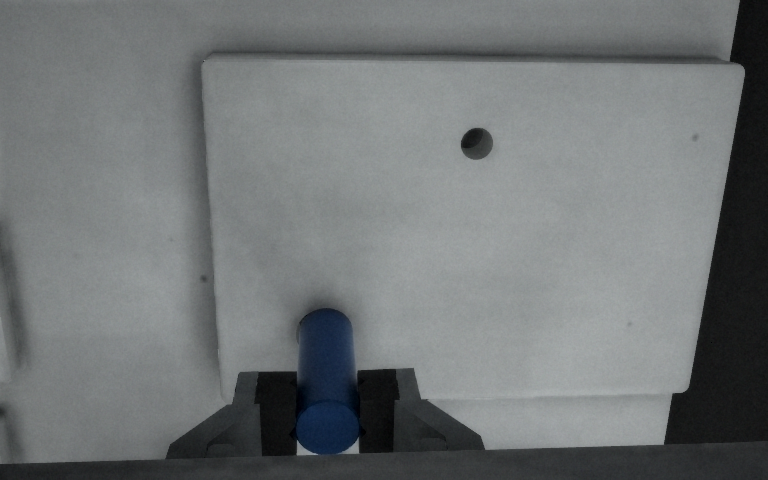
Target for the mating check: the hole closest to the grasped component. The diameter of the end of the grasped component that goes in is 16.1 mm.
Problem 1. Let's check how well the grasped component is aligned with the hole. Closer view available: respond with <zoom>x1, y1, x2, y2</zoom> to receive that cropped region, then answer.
<zoom>210, 270, 420, 480</zoom>
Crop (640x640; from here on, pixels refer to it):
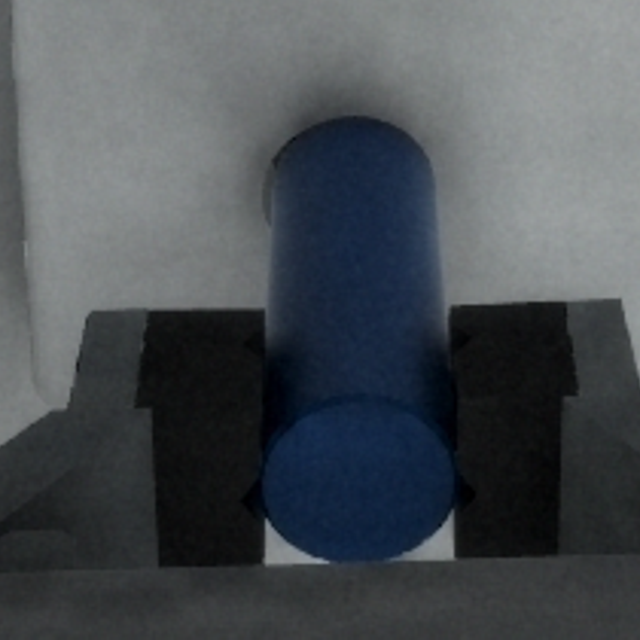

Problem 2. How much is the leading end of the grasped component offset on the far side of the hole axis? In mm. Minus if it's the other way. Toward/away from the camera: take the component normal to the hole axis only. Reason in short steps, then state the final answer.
Leading end at (354, 187), hole at (347, 197)
Gap along the axis ≈ 1.4 mm
Pushed straight in, it lands at (354, 181)
Its miss has a component of 16.1 px to the near side
Scale that way ≈ 9.02 px/mm
Offset = 16.1 / 9.02 = 1.8 mm
=> -1.8
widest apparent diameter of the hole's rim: 169 px
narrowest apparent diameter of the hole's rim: 150 px
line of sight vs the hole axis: 27°
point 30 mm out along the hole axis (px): (348, 353)
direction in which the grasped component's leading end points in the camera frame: [-0.07, -0.35, 0.93]
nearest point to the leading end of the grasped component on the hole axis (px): (347, 203)
